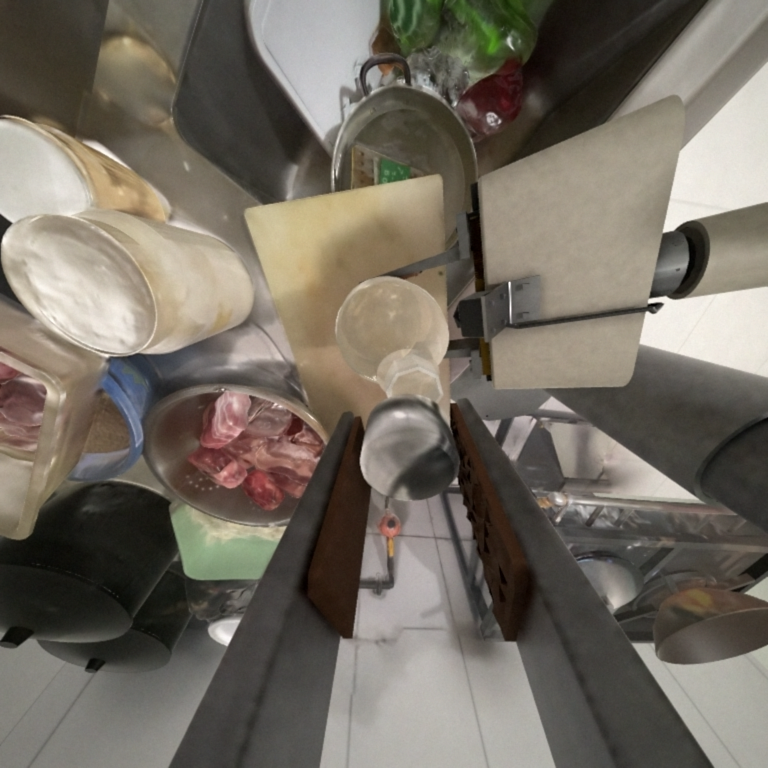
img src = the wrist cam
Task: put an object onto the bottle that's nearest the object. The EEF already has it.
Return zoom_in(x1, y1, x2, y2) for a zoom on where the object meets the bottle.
zoom_in(320, 330, 480, 490)
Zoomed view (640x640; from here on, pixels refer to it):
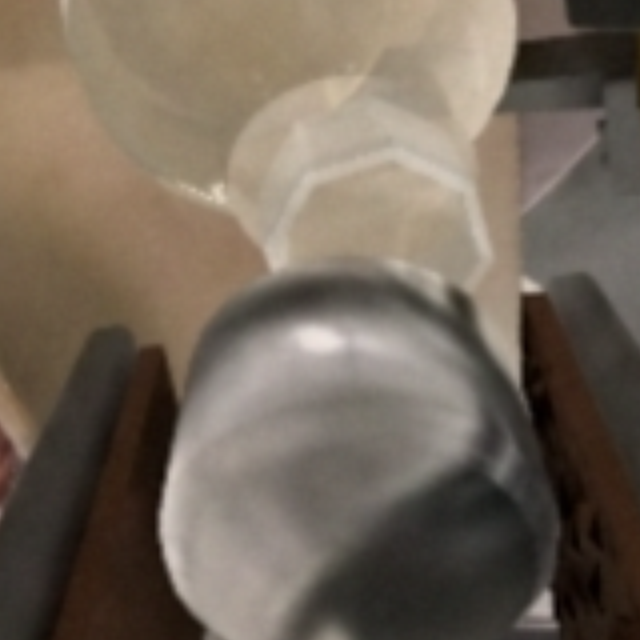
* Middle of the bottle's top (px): (380, 255)
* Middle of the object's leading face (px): (349, 393)
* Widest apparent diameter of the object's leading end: 329 px
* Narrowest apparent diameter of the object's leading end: 255 px
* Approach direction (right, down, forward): [-0.03, -0.42, 0.91]
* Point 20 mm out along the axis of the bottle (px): (414, 360)
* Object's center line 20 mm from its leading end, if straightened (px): (382, 557)
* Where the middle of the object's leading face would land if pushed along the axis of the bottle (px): (329, 297)
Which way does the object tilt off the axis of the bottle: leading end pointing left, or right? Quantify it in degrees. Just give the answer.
Right, 6°
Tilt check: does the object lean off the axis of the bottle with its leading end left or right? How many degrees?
Right, 6°
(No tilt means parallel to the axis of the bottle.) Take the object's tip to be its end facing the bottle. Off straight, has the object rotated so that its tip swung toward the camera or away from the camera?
Toward the camera
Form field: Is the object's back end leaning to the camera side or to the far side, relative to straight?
The back end leans 3° to the far side.
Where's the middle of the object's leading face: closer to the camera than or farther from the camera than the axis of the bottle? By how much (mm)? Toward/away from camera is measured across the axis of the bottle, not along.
Farther, 3 mm
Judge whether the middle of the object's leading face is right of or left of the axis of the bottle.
Left
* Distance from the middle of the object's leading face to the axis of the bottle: 7 mm
